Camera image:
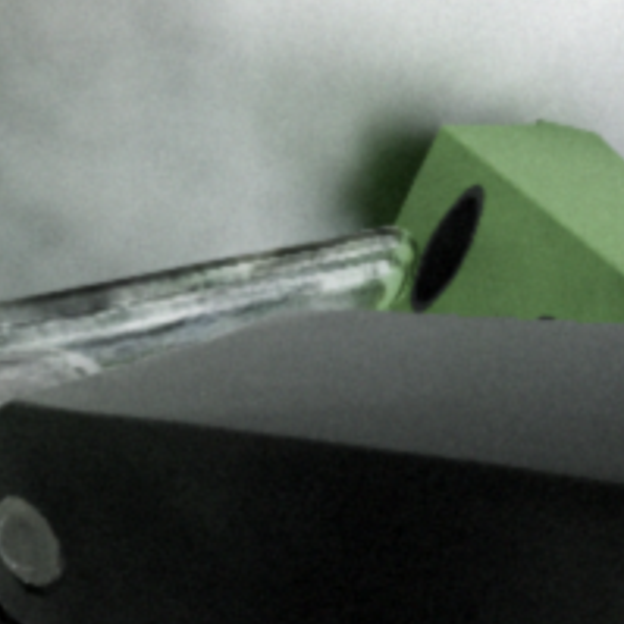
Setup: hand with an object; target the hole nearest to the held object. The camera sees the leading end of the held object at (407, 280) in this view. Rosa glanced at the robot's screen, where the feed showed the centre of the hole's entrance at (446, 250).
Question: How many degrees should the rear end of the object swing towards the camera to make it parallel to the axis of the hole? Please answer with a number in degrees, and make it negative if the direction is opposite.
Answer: -1
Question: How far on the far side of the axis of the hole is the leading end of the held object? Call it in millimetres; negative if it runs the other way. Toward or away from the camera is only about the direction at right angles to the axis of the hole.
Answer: -4.1
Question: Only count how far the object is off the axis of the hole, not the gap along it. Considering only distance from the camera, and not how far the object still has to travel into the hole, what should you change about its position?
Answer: Move it farther from the camera
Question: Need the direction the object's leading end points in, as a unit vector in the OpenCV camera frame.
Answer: [0.63, -0.12, 0.77]
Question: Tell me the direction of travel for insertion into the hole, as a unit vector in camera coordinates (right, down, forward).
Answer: [0.63, -0.14, 0.76]
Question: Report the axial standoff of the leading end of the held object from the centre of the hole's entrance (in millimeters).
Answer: 16.4
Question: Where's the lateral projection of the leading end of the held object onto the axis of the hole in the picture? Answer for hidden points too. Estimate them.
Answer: (385, 260)
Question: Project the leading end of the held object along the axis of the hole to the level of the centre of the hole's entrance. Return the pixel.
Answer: (467, 269)
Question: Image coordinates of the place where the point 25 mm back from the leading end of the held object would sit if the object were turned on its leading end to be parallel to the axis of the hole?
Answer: (298, 300)
